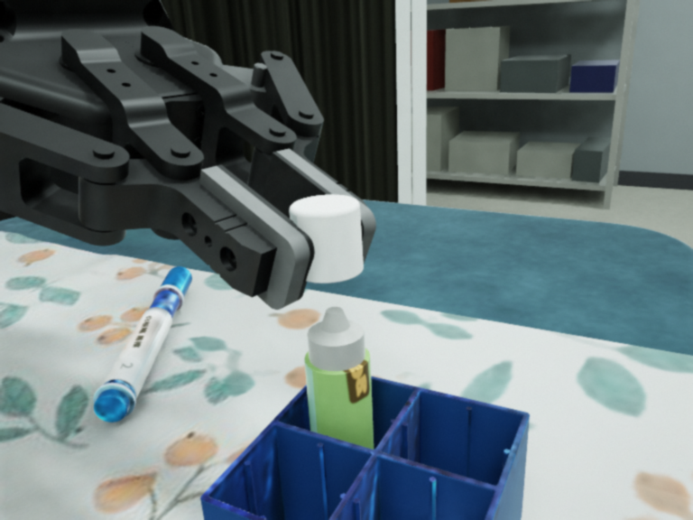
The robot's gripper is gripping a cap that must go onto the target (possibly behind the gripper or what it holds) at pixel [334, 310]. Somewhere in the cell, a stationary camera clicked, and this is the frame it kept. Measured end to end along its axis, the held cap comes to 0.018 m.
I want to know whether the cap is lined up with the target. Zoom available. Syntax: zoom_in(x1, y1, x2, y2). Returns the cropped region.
zoom_in(240, 180, 410, 350)
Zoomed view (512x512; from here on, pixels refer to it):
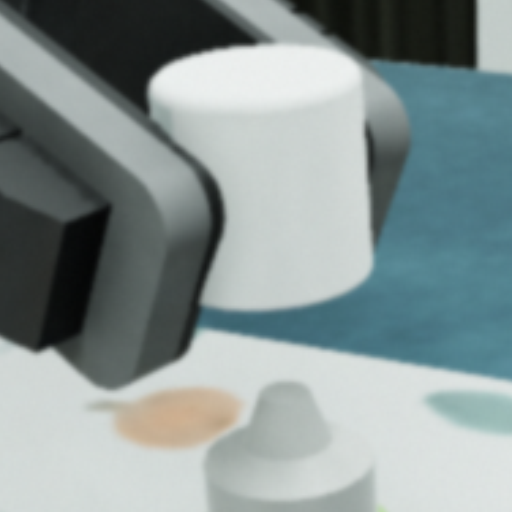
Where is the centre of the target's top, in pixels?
(284, 392)
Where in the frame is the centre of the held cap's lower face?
(270, 272)
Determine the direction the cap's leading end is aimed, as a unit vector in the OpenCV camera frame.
[0.06, 0.93, 0.35]
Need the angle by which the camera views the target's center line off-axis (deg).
63.8
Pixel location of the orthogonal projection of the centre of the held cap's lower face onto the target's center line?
(278, 288)
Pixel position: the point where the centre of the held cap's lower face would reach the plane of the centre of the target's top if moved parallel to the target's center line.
(276, 375)
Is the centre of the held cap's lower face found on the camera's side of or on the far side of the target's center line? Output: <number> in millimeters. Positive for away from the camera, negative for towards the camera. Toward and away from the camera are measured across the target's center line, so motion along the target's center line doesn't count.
3.6
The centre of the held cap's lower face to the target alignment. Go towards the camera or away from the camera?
Towards
